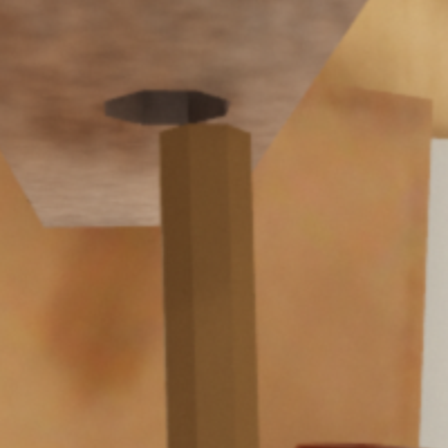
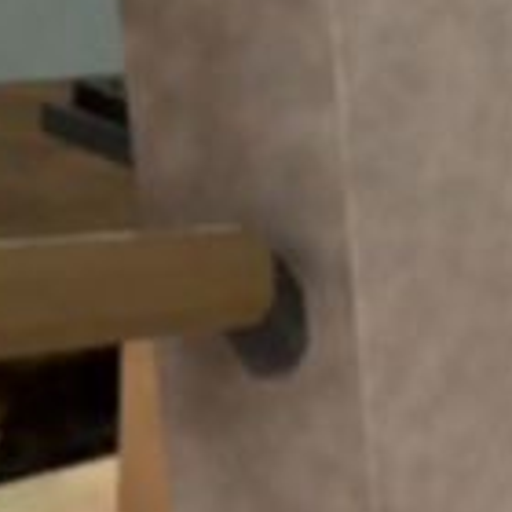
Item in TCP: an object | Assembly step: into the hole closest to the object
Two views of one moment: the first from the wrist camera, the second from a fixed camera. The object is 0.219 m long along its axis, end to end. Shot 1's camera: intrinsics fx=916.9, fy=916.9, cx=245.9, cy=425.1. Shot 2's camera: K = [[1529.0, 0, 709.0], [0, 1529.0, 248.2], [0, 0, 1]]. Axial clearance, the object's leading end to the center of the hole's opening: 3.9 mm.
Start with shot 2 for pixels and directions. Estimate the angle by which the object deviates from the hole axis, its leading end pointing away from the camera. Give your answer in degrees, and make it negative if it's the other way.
0
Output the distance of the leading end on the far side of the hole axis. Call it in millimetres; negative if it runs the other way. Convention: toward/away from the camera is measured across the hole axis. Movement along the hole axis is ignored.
-3.8
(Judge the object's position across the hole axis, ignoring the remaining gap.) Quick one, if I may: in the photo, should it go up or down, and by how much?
Down, 3.7 mm
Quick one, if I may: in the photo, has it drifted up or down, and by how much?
Up, 3.7 mm
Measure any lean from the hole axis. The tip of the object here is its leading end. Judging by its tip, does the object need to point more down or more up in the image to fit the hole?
up
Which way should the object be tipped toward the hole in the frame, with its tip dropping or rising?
rising
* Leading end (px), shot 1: [203, 138]
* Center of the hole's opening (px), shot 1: [167, 108]
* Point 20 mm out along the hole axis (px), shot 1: [175, 312]
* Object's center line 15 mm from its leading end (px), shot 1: [208, 296]
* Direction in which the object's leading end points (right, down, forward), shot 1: [-0.03, -1.00, 0.00]
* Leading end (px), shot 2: [243, 275]
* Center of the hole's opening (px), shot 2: [263, 314]
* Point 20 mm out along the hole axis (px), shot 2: [56, 356]
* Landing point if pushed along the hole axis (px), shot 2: [280, 268]
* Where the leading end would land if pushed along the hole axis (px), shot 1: [202, 96]
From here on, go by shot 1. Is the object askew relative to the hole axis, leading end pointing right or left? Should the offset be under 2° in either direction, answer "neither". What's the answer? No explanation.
neither
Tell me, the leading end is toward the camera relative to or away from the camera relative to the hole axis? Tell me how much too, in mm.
4.1 mm toward
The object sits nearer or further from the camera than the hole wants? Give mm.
Nearer, 4.1 mm.
